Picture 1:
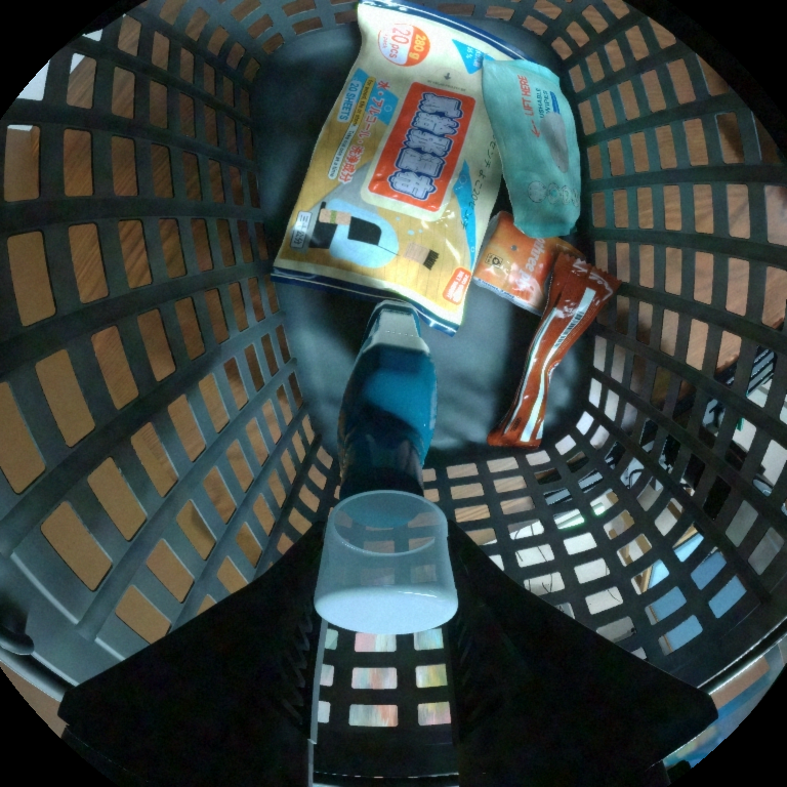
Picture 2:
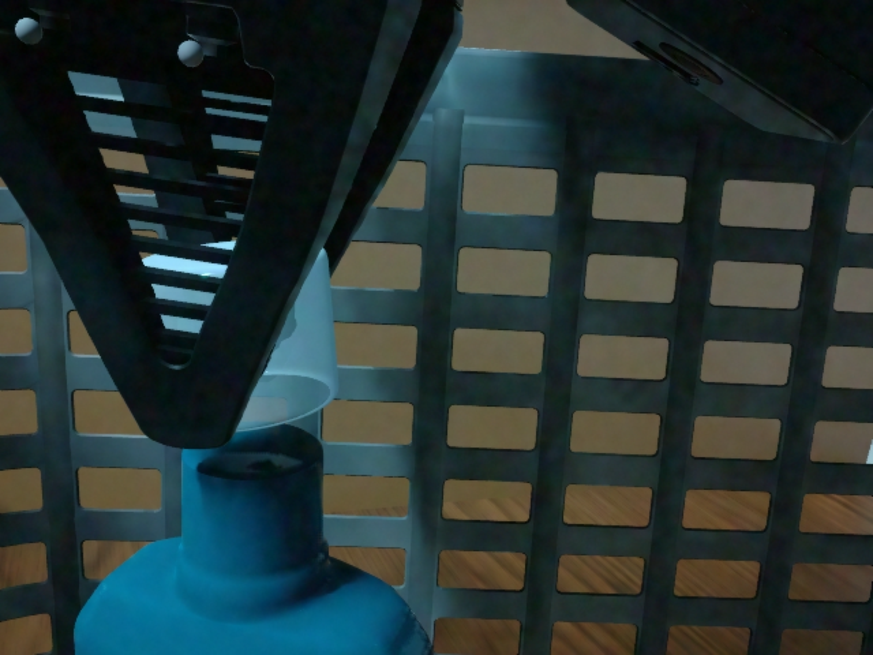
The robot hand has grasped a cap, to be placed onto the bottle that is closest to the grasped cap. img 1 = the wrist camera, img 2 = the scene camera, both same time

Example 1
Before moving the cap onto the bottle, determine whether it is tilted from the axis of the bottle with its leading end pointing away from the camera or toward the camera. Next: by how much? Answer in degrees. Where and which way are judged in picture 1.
Toward, 7°

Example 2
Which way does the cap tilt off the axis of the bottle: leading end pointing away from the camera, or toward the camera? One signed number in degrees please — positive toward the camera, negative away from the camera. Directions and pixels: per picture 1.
7

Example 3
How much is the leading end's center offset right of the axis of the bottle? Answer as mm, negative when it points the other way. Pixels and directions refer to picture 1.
1.9

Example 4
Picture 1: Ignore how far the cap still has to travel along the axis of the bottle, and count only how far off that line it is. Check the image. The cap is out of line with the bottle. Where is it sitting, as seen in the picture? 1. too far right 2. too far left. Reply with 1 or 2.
1

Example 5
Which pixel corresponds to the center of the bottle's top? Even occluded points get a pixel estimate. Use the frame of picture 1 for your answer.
(381, 502)

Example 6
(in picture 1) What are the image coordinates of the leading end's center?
(387, 527)

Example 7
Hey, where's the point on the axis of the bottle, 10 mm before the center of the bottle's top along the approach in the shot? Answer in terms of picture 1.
(380, 527)

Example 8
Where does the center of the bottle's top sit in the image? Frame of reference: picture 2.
(253, 444)

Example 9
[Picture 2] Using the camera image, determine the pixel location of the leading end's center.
(248, 400)

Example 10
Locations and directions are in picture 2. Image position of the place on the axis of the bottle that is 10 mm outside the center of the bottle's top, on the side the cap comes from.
(253, 394)

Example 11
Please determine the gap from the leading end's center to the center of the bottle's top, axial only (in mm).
9.5 mm

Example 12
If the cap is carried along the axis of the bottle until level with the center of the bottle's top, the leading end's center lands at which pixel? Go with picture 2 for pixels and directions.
(248, 448)

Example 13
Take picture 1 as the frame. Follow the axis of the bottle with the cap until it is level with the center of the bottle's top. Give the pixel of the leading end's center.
(387, 503)
